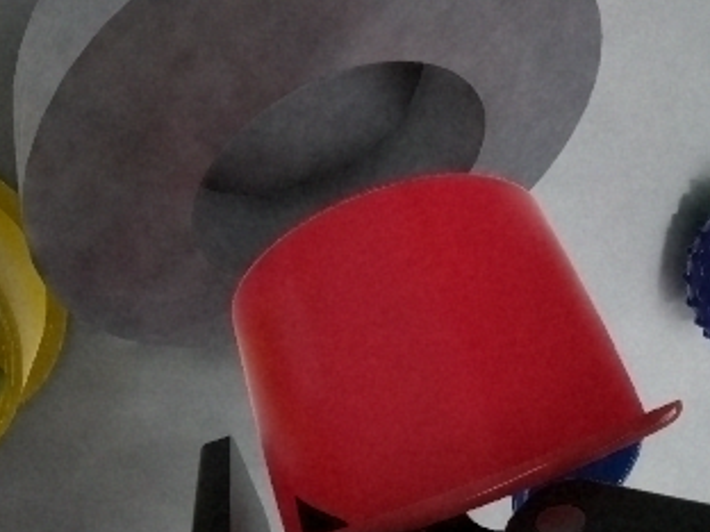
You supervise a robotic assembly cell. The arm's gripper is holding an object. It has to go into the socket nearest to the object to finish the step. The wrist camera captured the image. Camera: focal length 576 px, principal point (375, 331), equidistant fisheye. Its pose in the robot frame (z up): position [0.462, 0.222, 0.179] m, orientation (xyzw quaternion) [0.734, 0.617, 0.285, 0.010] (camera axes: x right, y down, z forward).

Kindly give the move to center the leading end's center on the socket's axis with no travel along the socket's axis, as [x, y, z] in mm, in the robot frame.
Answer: [-0.4, 0.1, 0.4]
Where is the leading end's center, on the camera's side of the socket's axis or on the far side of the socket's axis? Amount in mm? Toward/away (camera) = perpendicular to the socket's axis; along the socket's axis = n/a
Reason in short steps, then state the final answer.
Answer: Leading end at (387, 265), socket at (347, 188)
Gap along the axis ≈ 18.1 mm
Pushed straight in, it lands at (346, 190)
Its miss has a component of 1.3 px away from the camera
Scale that way ≈ 2.86 px/mm
Offset = 1.3 / 2.86 = 0.5 mm
Answer: far side, 0.5 mm
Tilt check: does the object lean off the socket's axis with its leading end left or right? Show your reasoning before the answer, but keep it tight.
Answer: Leading end at (387, 265)
30 mm back along its center line: (447, 425)
If it were straight, that would be at (468, 415)
The difference has a component of 22.5 px left
At about 6.21 px/mm, that's 22.5 / 6.21 = 3.6 mm
Its back end leans asin(3.6 / 30) = 7° that way, so its leading end points right
Answer: right
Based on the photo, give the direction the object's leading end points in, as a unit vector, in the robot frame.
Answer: [-0.69, 0.04, -0.73]
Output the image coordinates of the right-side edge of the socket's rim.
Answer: (485, 116)
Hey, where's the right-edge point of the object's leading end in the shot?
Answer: (529, 209)
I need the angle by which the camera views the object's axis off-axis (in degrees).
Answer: 65°
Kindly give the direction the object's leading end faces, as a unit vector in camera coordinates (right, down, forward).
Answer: [-0.31, -0.89, 0.32]
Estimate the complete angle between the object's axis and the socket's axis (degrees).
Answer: 7°
